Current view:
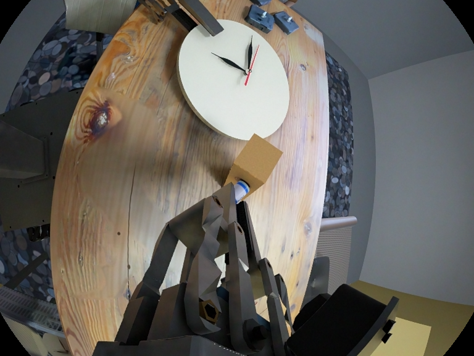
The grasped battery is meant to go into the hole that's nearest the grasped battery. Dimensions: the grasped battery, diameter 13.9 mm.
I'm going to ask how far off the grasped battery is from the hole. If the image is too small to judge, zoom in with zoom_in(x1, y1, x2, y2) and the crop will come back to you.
zoom_in(180, 140, 280, 240)
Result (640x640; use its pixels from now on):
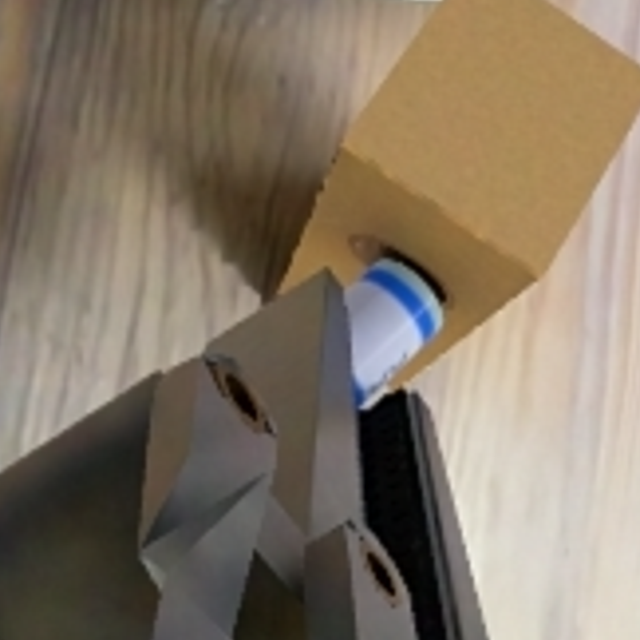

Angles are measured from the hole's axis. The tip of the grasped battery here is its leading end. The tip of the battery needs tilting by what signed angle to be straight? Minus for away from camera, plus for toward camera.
+7°

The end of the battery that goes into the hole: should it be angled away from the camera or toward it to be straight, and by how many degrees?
Toward the camera, 7°

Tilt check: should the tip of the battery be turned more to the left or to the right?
left

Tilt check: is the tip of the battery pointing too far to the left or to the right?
right

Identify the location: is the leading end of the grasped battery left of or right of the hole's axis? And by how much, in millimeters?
2.9 mm right

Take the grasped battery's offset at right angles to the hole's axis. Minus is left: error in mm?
2.9 mm
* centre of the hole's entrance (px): [401, 272]
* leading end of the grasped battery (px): [410, 293]
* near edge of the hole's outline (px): [410, 258]
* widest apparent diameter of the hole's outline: 106 px
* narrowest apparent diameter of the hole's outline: 33 px
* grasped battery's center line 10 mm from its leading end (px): [366, 335]
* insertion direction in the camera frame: [0.53, -0.79, 0.31]
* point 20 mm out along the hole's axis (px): [332, 378]
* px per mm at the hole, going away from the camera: 2.0
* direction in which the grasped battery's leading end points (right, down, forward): [0.67, -0.62, 0.41]
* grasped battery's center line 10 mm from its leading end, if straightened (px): [376, 346]
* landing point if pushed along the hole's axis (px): [420, 278]
